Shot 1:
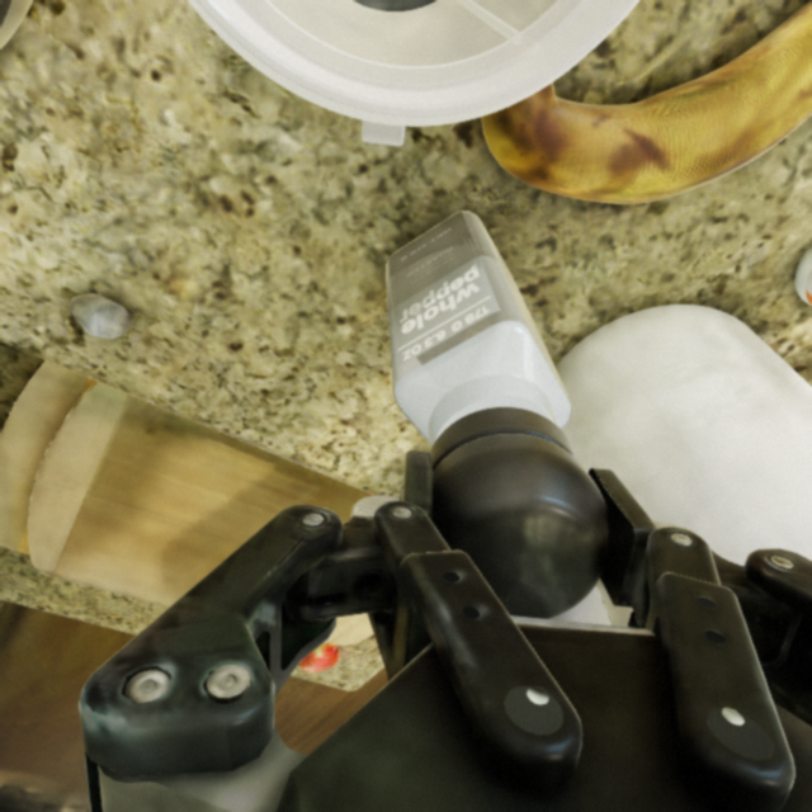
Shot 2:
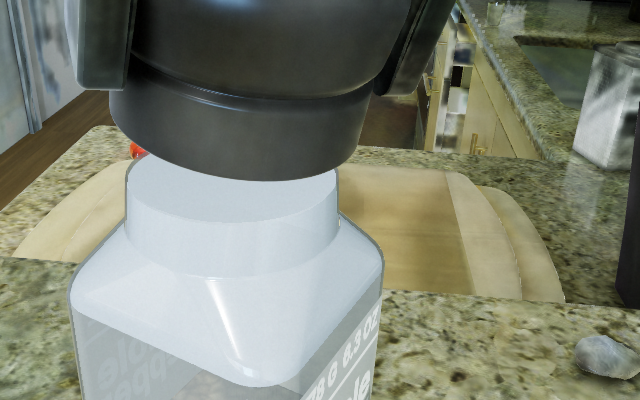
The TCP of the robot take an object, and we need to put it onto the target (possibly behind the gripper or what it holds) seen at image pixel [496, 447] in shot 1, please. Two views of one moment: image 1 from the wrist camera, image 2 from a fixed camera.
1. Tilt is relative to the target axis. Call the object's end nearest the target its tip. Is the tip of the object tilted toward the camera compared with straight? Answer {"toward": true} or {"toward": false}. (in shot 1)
{"toward": false}
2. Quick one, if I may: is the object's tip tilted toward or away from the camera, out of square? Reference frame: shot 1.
Away
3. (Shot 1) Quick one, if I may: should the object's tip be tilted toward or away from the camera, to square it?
Toward
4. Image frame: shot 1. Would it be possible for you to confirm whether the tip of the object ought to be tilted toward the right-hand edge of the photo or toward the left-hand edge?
It ought to be tilted toward the left-hand edge.
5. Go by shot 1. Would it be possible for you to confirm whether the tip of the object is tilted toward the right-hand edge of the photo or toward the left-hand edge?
It is tilted toward the right-hand edge.
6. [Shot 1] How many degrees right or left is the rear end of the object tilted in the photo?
3° left.
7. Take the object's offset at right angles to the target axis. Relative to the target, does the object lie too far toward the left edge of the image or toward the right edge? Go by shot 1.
It lies too far toward the left edge.
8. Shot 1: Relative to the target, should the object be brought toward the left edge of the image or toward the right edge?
It should be brought toward the right edge.
